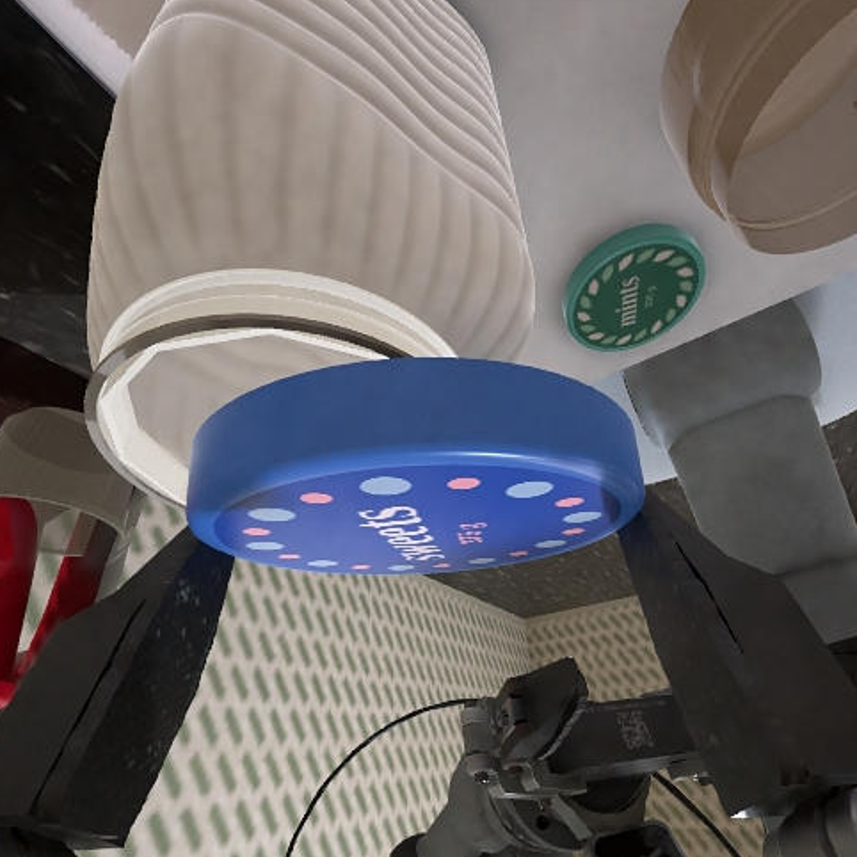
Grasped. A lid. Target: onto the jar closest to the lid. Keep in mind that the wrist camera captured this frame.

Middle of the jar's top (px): (303, 466)
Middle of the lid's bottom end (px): (420, 481)
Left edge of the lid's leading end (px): (201, 479)
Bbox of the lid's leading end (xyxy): [192, 357, 634, 533]
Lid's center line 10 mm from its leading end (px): (422, 525)
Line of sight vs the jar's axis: 57°
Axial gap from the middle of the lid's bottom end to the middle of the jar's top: 10.1 mm
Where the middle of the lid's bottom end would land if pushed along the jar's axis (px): (418, 443)
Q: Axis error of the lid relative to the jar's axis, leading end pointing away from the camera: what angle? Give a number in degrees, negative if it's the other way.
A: -10
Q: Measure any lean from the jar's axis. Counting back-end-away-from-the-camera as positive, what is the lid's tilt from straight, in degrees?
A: 10 degrees
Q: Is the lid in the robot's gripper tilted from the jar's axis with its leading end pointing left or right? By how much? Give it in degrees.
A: Left, 2°
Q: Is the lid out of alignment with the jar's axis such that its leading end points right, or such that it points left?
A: Left
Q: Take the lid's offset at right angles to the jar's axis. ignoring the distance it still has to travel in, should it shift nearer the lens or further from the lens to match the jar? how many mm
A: further from the lens, 11.5 mm
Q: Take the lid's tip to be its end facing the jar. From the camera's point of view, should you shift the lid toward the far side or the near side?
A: The far side
